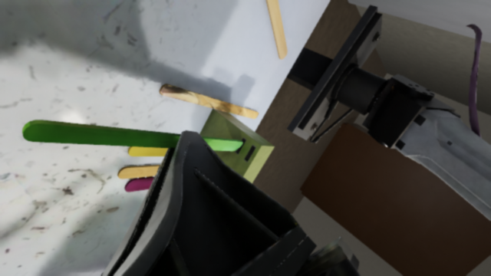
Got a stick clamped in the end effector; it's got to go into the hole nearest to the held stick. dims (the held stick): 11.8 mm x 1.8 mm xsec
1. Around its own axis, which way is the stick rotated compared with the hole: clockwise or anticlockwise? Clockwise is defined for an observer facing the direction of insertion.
clockwise

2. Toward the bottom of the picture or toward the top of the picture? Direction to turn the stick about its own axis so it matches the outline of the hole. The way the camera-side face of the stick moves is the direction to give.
up

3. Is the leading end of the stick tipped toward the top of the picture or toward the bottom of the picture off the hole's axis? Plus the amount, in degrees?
down, 0.9°

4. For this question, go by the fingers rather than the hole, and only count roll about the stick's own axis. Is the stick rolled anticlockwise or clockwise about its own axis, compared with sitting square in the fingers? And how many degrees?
anticlockwise, 0.3°

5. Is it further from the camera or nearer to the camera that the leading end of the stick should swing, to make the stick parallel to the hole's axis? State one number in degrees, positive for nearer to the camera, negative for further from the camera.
+1.3

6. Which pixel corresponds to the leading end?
[239, 146]

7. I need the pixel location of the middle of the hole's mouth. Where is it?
[240, 146]

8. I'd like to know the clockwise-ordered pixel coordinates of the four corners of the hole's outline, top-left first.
[242, 137], [246, 140], [238, 154], [235, 151]

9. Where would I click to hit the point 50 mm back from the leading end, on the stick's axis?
[198, 142]

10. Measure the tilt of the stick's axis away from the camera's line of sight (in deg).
32.4°

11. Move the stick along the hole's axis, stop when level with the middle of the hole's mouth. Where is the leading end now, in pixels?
[239, 146]
